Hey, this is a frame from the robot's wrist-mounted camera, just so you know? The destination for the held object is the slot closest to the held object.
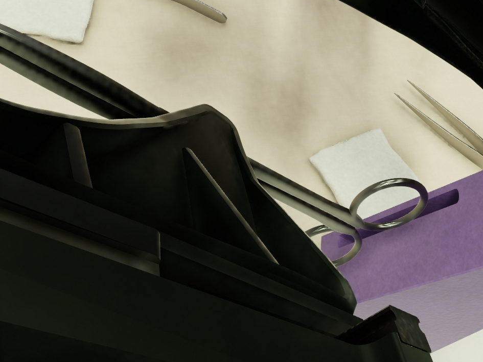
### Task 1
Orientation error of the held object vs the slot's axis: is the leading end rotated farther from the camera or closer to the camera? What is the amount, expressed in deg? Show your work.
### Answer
If it were straight, the held object would be seen about 48° from end-on
It's seen about 38° from end-on
Its back end leans 48 - 38 = 10° closer to the camera, so its leading end points farther from the camera
Answer: farther, 10°

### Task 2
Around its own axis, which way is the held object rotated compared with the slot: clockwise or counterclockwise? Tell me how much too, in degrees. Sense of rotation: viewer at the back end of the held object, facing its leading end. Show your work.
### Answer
Across its leading end, its midline runs from (337, 266) to (424, 210)
Matched to the slot, that would run from (334, 252) to (429, 225)
So it's rolled about 18° counterclockwise
Answer: counterclockwise, 18°

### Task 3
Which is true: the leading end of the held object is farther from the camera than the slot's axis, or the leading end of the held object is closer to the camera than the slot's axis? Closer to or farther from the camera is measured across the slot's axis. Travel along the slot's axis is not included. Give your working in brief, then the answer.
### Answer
Leading end at (379, 239), slot at (392, 220)
Gap along the axis ≈ 7.5 mm
Pushed straight in, it lands at (392, 246)
Its miss has a component of 12.0 px closer to the camera
Scale that way ≈ 1.77 px/mm
Offset = 12.0 / 1.77 = 6.8 mm
Answer: closer

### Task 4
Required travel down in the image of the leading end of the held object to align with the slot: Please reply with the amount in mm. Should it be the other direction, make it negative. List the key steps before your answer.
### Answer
Leading end at (379, 239), slot at (392, 220)
Gap along the axis ≈ 7.5 mm
Pushed straight in, it lands at (392, 246)
Its miss has a component of 23.0 px down in the image
Scale that way ≈ 2.53 px/mm
Offset = 23.0 / 2.53 = 9.1 mm
Answer: -9.1

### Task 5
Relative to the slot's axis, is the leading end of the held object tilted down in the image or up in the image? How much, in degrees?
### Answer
0°

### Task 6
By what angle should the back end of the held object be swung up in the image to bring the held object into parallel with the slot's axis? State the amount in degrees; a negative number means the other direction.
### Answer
0

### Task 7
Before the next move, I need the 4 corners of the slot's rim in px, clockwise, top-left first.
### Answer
(337, 235), (458, 187), (459, 202), (337, 248)

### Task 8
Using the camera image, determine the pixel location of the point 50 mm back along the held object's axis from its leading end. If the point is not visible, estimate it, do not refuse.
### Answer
(293, 195)

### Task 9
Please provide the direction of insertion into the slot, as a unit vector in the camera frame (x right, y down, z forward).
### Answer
[0.77, 0.41, 0.49]

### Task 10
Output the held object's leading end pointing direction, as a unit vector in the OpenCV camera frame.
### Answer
[0.69, 0.36, 0.63]

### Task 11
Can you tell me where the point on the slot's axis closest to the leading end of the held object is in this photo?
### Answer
(380, 213)

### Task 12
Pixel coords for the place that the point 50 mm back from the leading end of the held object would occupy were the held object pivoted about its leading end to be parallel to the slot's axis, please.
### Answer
(281, 187)
